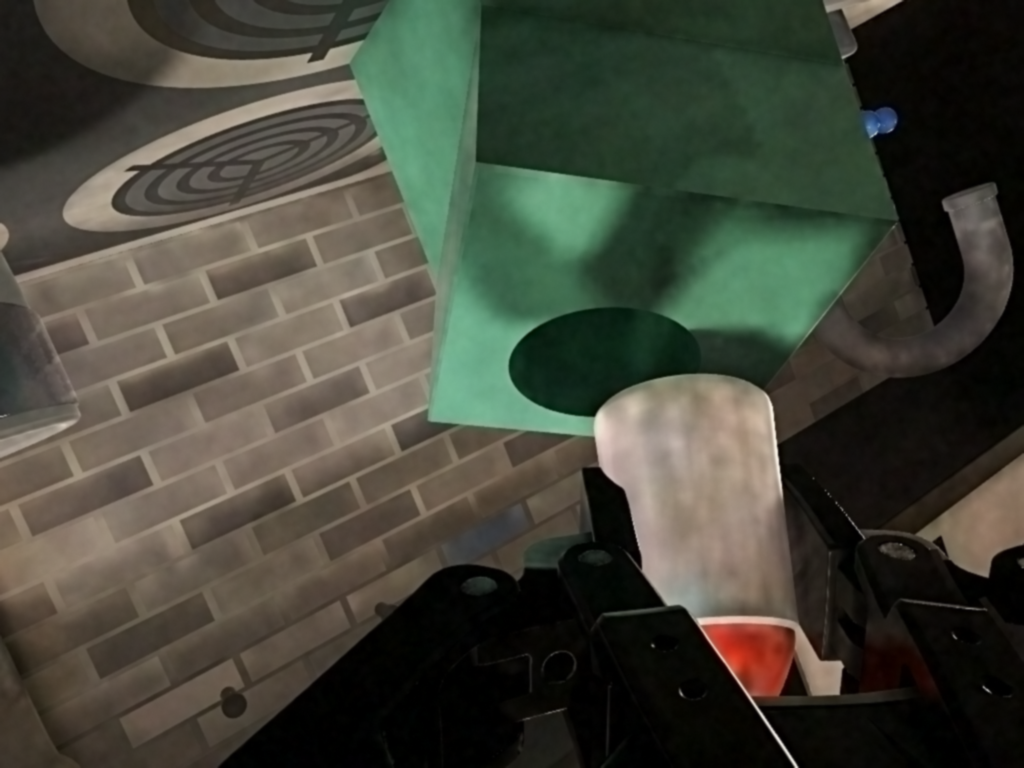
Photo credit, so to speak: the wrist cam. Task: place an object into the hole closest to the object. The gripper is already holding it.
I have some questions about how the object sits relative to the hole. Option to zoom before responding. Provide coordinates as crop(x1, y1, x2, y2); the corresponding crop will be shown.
crop(394, 50, 1024, 680)
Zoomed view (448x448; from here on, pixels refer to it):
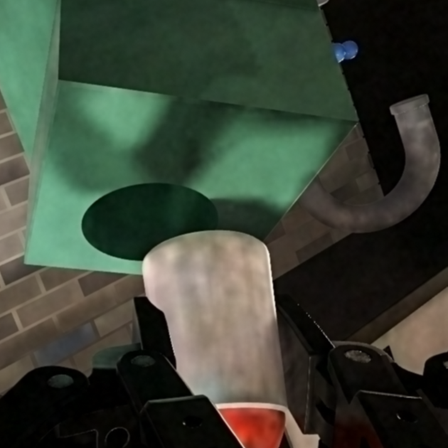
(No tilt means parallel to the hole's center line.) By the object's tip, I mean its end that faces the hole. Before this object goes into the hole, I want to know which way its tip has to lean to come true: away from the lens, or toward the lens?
Away from the lens
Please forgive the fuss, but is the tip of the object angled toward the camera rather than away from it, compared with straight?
Yes
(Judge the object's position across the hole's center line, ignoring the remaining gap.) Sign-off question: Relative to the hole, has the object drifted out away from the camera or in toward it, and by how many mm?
Out away from the camera, 9 mm
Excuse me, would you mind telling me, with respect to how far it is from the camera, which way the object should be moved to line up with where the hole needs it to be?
Nearer the camera
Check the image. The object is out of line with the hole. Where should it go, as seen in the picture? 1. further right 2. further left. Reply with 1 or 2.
2
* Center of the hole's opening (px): (149, 225)
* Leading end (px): (203, 255)
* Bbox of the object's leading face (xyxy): [142, 227, 266, 278]
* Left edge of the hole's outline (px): (82, 232)
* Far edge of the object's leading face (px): (203, 278)
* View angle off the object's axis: 66°
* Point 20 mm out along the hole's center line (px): (153, 287)
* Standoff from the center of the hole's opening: 6 mm
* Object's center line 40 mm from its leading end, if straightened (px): (221, 390)
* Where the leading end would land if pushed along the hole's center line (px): (201, 238)
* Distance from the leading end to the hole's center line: 17 mm
